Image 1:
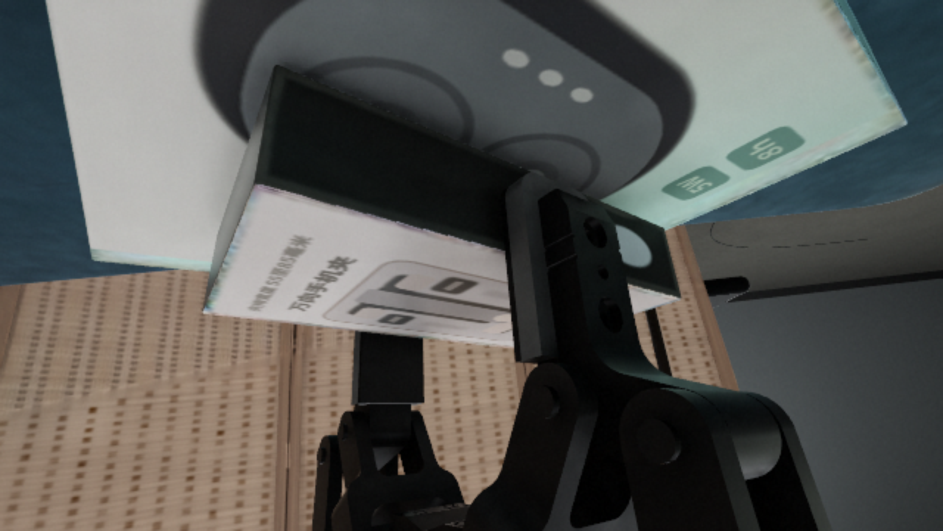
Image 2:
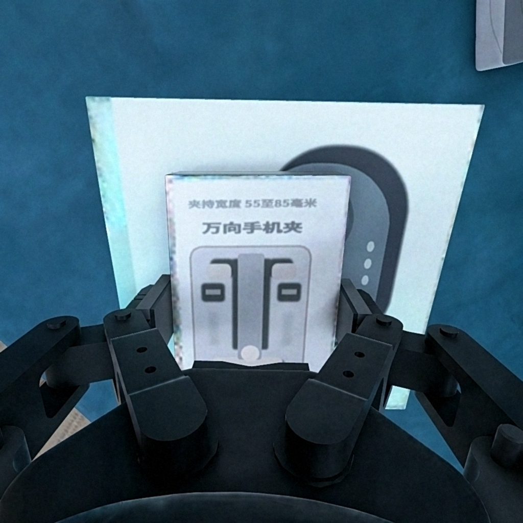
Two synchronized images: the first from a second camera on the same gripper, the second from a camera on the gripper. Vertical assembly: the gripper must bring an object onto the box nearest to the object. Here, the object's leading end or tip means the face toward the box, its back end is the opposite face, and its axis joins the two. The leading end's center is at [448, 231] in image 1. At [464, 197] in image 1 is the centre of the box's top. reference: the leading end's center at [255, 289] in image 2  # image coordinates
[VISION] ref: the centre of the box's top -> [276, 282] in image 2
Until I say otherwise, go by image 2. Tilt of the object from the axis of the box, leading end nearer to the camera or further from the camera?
further
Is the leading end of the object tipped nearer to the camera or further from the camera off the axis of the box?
further
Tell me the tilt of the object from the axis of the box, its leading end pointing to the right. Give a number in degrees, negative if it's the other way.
0
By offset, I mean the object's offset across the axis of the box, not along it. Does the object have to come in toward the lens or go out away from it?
in
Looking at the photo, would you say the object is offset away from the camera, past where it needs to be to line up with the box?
Yes
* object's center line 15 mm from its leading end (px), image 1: [450, 280]
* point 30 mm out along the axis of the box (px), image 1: [476, 302]
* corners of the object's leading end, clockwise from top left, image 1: [276, 61], [666, 227], [513, 295], [212, 235]
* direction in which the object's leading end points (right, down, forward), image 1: [-0.05, -0.92, 0.38]
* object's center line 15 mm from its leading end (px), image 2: [254, 302]
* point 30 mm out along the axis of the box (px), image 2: [278, 314]
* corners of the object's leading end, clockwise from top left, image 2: [174, 168], [338, 171], [319, 386], [188, 383]
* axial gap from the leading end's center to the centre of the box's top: 6 mm
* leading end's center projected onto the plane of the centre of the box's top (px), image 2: [255, 284]
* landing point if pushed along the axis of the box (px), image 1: [447, 214]
